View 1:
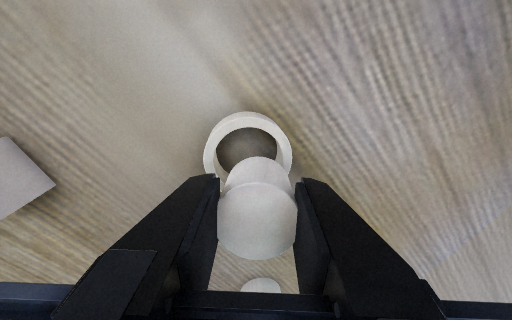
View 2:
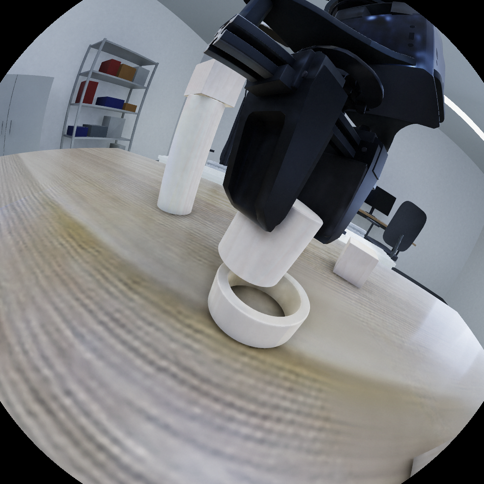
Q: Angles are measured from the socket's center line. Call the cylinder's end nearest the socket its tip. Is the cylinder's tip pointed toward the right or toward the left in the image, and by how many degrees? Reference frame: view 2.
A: Toward the left, 9°
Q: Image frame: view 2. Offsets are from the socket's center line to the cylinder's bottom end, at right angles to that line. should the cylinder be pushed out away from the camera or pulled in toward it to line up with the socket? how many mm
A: pulled in toward the camera, 3.8 mm
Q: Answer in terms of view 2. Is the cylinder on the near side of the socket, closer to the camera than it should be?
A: No
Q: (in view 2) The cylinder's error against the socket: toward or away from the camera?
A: Away
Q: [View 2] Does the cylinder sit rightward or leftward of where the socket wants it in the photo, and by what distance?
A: Leftward, 10.7 mm
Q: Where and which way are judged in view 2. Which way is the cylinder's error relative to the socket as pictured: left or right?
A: Left
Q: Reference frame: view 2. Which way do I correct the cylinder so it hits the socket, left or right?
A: right
